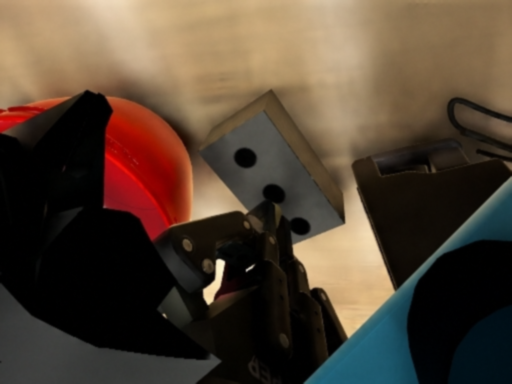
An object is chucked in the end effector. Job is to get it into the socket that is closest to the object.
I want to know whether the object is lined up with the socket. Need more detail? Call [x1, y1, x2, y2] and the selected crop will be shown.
[230, 150, 330, 250]
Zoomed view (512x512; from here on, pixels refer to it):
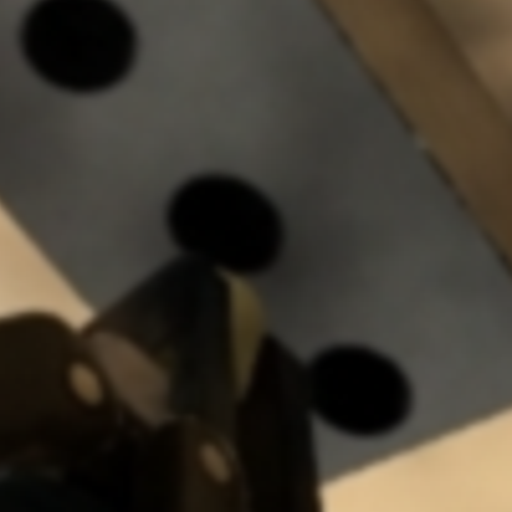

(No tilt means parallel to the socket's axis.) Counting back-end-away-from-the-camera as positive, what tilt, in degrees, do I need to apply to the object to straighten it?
-7 degrees

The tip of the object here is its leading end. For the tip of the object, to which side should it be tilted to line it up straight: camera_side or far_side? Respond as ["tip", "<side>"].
["tip", "far_side"]

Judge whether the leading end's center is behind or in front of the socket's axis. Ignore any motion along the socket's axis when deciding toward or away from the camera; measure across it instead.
behind

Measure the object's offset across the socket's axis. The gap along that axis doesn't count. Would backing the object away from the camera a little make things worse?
Yes
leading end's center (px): (216, 302)
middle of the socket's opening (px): (225, 226)
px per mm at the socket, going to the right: 8.1
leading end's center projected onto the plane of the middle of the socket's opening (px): (222, 272)
